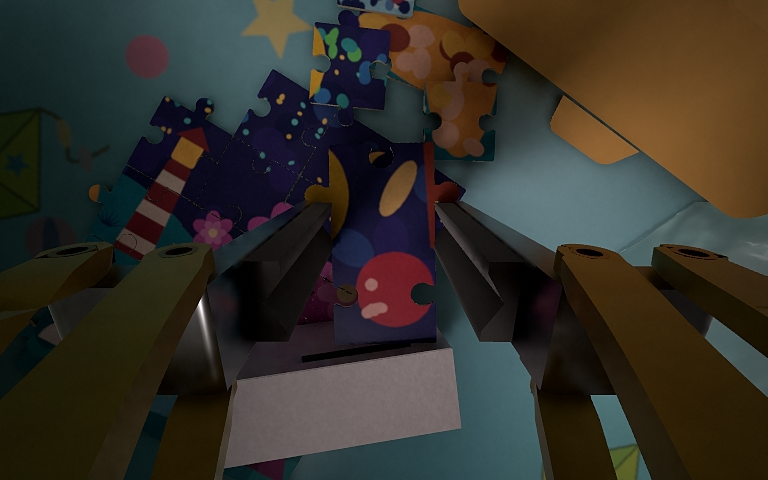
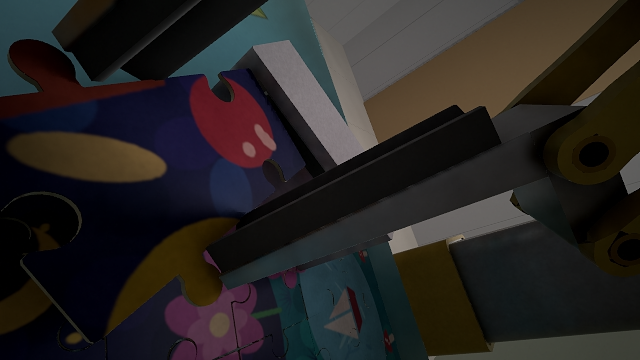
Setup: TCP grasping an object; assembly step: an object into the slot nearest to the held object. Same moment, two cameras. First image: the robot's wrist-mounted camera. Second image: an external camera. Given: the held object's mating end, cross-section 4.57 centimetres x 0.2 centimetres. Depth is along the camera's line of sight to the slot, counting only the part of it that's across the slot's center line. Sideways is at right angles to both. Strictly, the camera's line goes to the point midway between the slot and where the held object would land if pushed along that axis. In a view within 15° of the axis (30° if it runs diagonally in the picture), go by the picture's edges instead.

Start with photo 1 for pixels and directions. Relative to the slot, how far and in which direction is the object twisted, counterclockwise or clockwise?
It's twisted 4° clockwise.
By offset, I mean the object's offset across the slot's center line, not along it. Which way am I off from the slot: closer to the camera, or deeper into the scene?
Closer to the camera.
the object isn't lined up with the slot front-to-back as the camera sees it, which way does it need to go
back, away from the camera
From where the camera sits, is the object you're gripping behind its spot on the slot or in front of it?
In front
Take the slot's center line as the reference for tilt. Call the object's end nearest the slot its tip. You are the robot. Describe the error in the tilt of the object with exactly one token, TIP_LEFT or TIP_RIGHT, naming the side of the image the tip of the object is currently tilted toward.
TIP_LEFT
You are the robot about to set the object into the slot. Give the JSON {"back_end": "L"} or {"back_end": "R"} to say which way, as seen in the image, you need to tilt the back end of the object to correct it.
{"back_end": "L"}
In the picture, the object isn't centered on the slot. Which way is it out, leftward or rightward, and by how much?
Rightward, 14 mm
